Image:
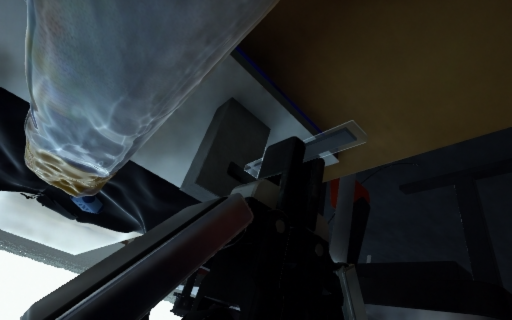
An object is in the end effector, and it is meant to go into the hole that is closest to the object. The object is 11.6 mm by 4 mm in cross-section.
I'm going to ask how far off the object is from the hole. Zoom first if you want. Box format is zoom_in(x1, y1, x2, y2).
zoom_in(180, 120, 280, 220)
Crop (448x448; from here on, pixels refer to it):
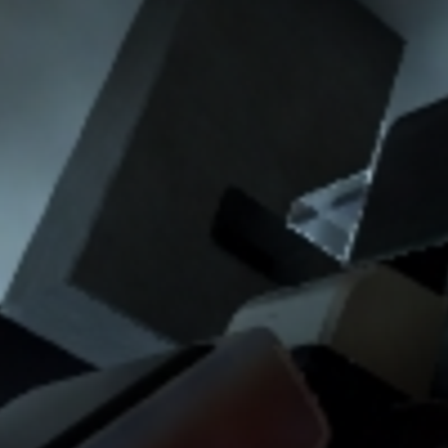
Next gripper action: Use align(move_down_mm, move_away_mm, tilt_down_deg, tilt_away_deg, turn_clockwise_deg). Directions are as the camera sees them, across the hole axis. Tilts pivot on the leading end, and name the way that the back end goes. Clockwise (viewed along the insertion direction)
align(-1.9, 2.4, 0, 1, 1)
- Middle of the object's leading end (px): (319, 234)
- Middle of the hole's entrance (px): (264, 240)
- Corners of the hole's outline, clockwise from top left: (227, 181), (317, 243), (300, 299), (206, 238)
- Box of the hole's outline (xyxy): [206, 181, 317, 299]
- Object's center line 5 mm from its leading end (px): (344, 225)
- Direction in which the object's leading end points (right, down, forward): [-0.65, 0.27, 0.71]
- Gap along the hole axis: 13.7 mm
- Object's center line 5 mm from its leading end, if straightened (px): (344, 224)
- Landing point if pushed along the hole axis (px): (257, 258)
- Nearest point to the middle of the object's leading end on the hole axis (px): (326, 215)
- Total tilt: 0.8°
